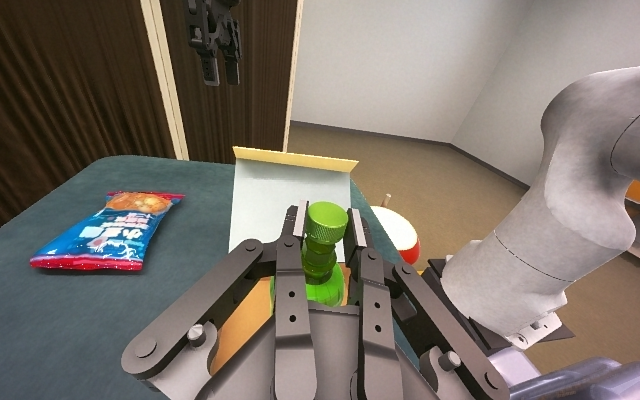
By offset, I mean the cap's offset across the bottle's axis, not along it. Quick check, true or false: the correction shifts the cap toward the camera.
True
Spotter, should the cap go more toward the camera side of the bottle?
Yes
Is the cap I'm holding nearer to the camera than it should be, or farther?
It's farther than it should be.
